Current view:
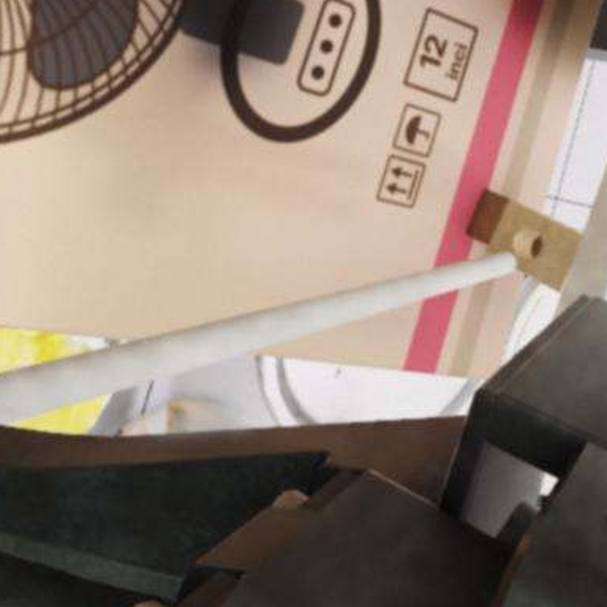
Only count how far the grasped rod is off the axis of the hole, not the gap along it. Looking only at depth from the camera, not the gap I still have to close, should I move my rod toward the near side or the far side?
Toward the near side.
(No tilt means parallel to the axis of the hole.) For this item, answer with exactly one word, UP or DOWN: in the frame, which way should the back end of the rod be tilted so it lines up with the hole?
UP
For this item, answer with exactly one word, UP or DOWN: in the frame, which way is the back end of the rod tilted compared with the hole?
DOWN
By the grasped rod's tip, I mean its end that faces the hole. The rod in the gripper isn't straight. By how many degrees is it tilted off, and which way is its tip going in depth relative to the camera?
6°, tip away from the camera
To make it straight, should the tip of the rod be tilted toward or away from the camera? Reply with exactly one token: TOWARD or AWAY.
TOWARD
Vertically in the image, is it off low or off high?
Low
